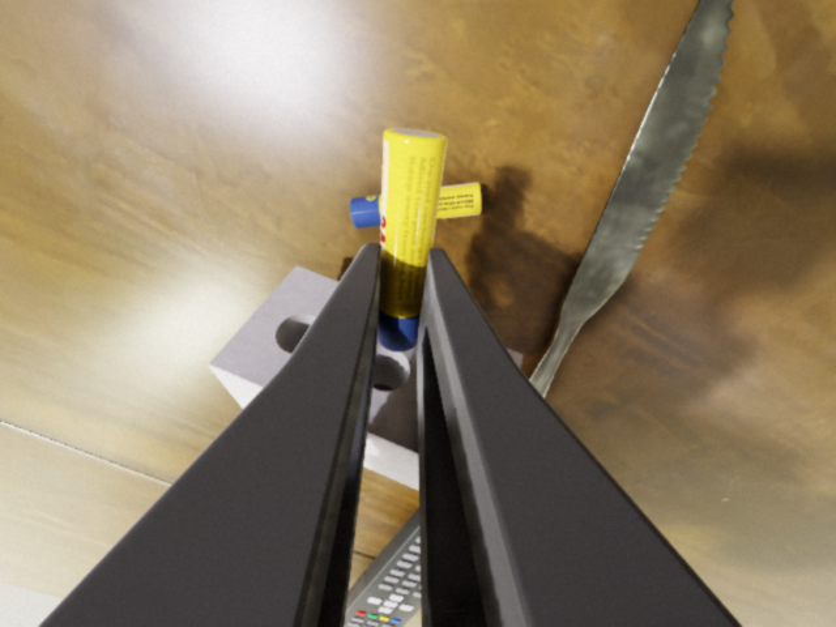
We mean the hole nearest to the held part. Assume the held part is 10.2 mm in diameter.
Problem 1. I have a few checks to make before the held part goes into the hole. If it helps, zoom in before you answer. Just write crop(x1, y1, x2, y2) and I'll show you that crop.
crop(240, 250, 540, 550)
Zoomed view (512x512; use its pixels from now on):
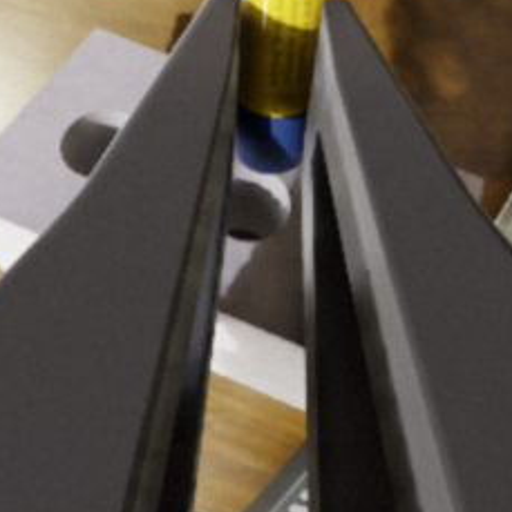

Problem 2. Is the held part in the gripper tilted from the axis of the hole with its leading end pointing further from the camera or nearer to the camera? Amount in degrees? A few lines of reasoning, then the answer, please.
Leading end at (269, 156)
20 mm back along its center line: (280, 31)
If it were straight, that would be at (290, 64)
The difference has a component of 36.3 px further from the camera
At about 6.34 px/mm, that's 36.3 / 6.34 = 5.7 mm
Its rear end leans asin(5.7 / 20) = 17° that way, so its leading end points nearer to the camera
So: 17° nearer

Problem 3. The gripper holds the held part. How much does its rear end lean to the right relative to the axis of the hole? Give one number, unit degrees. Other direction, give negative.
-5

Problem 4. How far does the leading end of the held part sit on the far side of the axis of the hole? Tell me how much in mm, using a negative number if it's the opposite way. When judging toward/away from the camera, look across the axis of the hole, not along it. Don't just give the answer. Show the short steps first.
Leading end at (269, 156), hole at (249, 202)
Gap along the axis ≈ 14.4 mm
Pushed straight in, it lands at (259, 201)
Its miss has a component of 2.7 px further from the camera
Scale that way ≈ 5.6 px/mm
Offset = 2.7 / 5.6 = 0.5 mm
So: 0.5

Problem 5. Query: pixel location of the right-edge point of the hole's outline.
(289, 210)

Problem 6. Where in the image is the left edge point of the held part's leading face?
(233, 151)

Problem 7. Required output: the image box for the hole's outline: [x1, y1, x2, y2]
[207, 166, 290, 241]

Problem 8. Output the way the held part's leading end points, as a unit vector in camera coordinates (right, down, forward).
[-0.10, 0.80, 0.59]
